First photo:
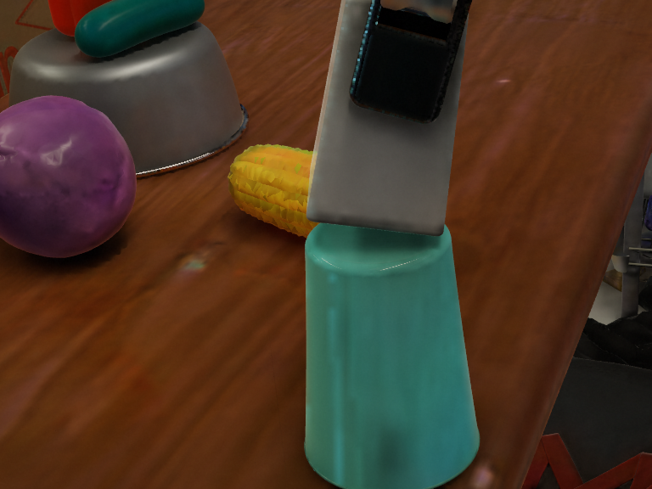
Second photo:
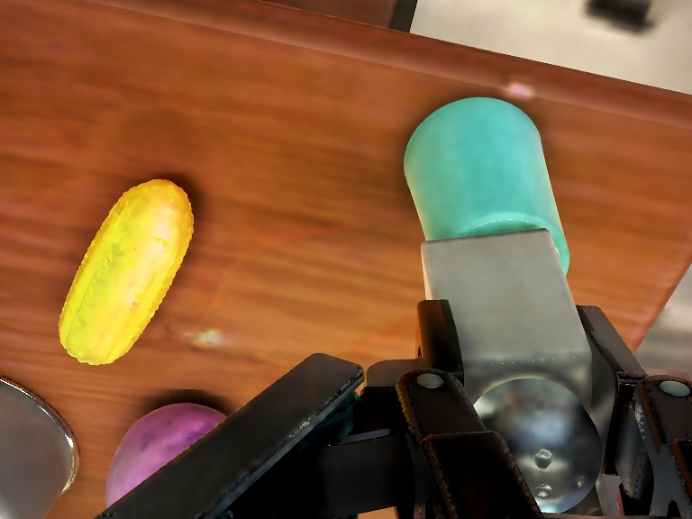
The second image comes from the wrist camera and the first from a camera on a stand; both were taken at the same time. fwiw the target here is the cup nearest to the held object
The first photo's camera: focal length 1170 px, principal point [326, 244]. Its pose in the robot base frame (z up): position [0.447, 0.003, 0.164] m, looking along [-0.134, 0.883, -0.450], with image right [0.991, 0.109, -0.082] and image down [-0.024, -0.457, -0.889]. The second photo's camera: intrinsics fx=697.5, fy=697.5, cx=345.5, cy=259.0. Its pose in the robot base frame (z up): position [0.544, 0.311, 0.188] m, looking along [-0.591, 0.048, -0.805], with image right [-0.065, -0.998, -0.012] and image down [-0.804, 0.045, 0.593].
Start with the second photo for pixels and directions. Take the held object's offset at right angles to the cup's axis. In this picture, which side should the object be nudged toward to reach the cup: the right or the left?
It should be nudged toward the right.
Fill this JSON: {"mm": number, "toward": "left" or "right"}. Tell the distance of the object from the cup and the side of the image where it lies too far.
{"mm": 6, "toward": "left"}
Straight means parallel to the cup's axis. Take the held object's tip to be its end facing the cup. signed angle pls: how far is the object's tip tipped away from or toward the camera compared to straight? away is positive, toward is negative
+12°
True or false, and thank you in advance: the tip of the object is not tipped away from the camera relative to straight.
False
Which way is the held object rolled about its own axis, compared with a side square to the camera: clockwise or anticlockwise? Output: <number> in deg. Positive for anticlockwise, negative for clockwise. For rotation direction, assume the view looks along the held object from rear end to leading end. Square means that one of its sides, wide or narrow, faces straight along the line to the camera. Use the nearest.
-10
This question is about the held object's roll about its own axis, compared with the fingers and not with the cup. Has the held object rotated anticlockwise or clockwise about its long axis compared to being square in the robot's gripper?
anticlockwise
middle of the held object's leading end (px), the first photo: [373, 202]
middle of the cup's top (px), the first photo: [377, 234]
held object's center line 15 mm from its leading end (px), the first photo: [381, 149]
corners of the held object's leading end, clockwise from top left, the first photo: [309, 169], [434, 184], [443, 239], [305, 222]
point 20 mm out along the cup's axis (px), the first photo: [372, 163]
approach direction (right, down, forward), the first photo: [0.08, 0.89, 0.45]
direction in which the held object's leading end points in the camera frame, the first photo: [-0.12, 0.89, 0.44]
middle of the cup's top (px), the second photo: [503, 271]
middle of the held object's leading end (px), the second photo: [487, 289]
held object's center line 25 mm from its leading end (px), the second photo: [500, 335]
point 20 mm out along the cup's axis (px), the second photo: [516, 317]
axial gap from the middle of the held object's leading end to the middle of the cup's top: 7 mm
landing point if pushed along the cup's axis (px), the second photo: [484, 275]
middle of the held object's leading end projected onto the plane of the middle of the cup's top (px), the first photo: [374, 224]
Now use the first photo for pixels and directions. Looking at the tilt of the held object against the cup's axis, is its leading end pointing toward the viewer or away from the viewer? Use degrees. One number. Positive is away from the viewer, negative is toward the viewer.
-1
